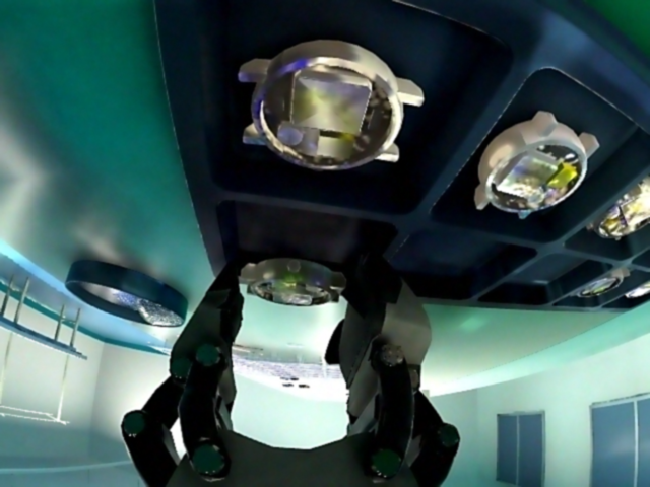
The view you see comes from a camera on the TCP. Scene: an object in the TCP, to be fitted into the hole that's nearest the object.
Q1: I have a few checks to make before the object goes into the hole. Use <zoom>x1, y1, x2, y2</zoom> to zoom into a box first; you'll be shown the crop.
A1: <zoom>140, 30, 490, 380</zoom>
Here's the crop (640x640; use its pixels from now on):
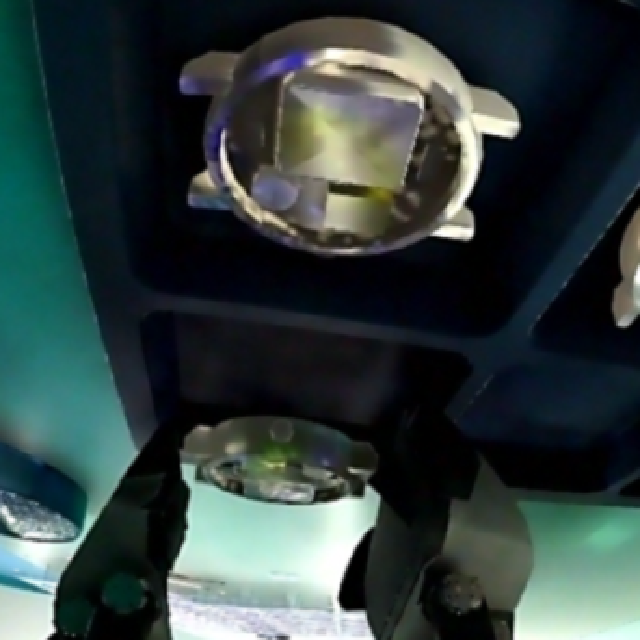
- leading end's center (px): (282, 444)
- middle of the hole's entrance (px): (292, 410)
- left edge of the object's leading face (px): (207, 436)
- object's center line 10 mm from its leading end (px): (278, 484)
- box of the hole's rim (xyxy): [137, 306, 481, 475]
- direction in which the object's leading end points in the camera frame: [0.06, -0.89, 0.45]
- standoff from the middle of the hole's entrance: 2 mm
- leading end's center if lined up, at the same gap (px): (291, 419)
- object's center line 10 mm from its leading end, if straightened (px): (278, 483)
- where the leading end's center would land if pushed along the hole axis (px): (283, 435)
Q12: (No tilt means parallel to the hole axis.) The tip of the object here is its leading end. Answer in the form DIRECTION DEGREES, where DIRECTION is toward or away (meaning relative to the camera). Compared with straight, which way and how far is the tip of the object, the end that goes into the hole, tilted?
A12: toward 2
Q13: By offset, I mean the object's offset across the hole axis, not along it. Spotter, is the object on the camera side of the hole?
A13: No
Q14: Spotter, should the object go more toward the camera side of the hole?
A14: Yes
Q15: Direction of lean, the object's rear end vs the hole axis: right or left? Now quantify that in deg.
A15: 0°
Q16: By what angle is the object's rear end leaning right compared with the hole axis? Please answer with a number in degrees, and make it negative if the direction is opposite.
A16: 0
